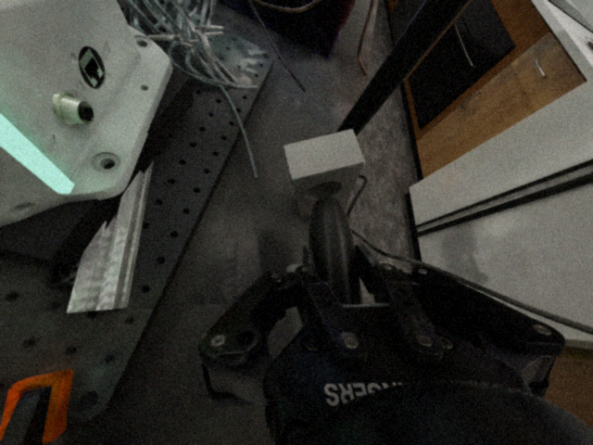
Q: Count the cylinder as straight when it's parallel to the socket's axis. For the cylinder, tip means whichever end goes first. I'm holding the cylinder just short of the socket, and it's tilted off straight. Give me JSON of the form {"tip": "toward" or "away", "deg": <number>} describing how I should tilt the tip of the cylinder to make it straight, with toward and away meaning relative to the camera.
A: {"tip": "toward", "deg": 6}

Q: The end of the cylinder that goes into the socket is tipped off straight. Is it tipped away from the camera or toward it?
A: away

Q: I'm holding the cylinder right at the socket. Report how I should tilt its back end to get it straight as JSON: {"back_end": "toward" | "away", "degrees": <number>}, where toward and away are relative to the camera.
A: {"back_end": "away", "degrees": 6}

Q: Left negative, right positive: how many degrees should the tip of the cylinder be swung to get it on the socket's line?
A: -9°

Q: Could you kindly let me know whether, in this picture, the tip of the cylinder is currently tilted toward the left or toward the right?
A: The tip is tilted toward the right.

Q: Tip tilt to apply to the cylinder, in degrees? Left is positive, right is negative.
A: +9°
